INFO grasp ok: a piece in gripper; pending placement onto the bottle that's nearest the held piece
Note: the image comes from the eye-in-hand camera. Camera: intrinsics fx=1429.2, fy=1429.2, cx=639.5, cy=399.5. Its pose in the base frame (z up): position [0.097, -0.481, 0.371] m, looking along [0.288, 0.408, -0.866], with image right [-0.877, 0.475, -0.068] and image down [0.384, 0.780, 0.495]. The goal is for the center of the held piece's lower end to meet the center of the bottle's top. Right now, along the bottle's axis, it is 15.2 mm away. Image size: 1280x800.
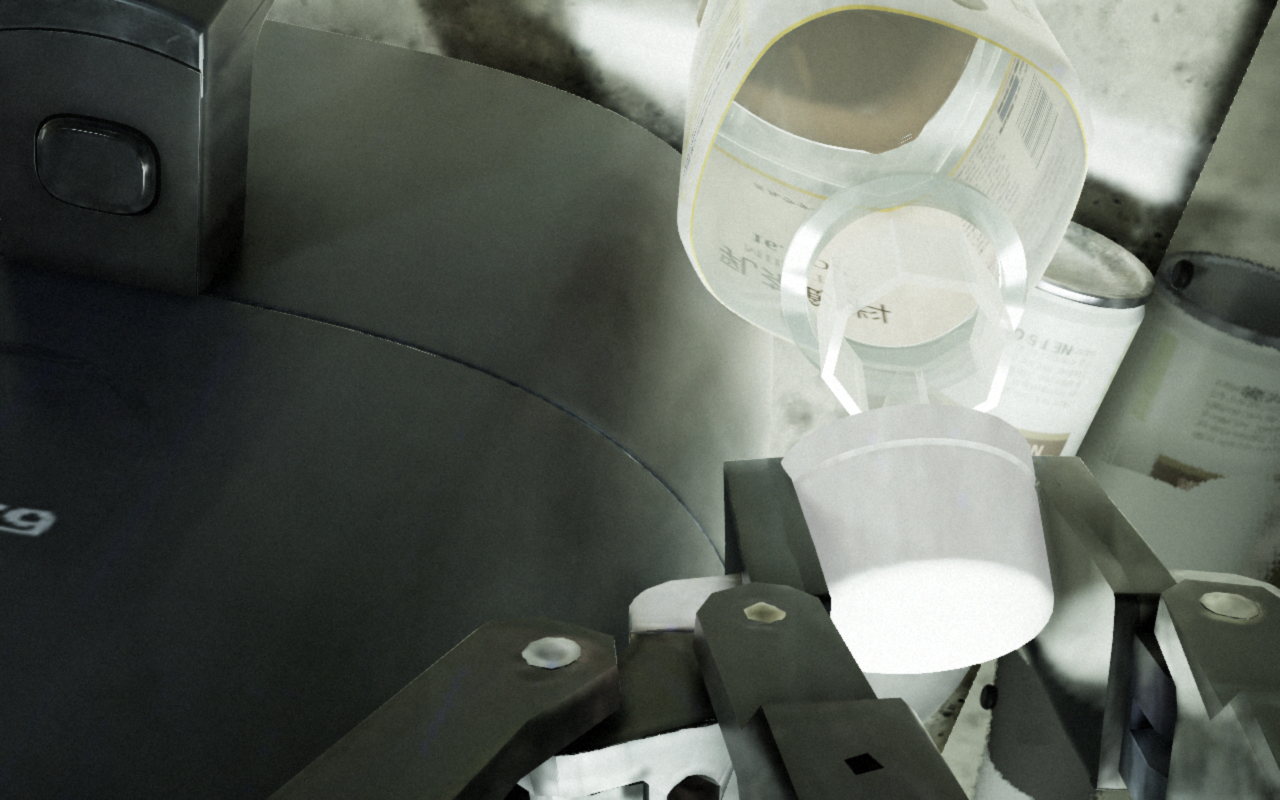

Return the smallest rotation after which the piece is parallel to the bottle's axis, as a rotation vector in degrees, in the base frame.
[26, -9, 0]

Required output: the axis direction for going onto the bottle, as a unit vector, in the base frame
[0.00, 0.00, -1.00]

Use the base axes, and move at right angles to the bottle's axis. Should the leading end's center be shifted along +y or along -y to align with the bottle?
-y

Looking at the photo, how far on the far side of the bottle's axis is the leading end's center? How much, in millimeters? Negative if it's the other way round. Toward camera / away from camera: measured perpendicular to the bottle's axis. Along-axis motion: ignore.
5.7

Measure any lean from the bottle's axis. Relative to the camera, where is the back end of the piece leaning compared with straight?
Away from the camera

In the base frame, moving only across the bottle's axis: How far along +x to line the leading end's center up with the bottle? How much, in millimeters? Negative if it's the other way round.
-5.5
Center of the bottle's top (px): [918, 359]
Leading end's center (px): [902, 470]
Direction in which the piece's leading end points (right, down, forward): [-0.02, -0.84, 0.54]
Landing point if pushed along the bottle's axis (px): [891, 405]
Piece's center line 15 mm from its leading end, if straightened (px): [914, 545]
